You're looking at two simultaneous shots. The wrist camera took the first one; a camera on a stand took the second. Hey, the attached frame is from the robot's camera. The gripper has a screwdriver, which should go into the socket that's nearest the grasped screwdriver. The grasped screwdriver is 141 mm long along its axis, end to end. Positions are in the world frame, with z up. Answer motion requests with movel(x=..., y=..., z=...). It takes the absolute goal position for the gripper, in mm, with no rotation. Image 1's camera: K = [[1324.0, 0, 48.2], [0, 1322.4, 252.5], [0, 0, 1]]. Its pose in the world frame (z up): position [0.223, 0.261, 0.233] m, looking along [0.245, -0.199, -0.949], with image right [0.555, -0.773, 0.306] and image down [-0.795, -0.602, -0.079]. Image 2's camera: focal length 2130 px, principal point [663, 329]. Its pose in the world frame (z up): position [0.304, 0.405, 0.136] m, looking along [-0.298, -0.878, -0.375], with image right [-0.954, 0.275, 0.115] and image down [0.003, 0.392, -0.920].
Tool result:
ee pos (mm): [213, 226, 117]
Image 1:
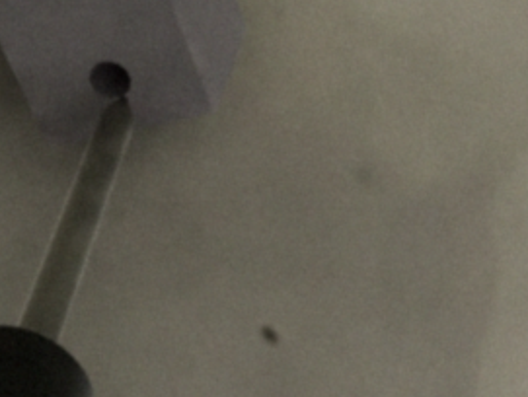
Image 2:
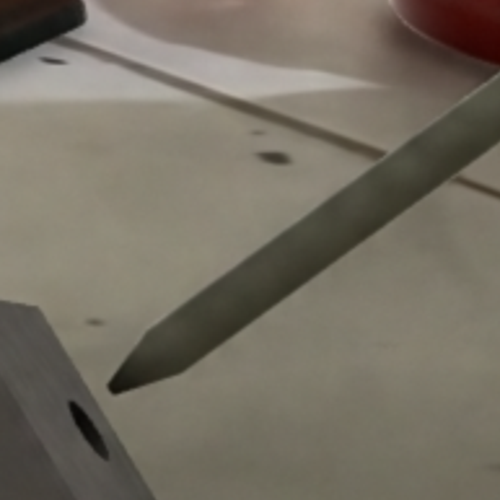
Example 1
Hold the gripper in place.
movel(x=213, y=226, z=117)
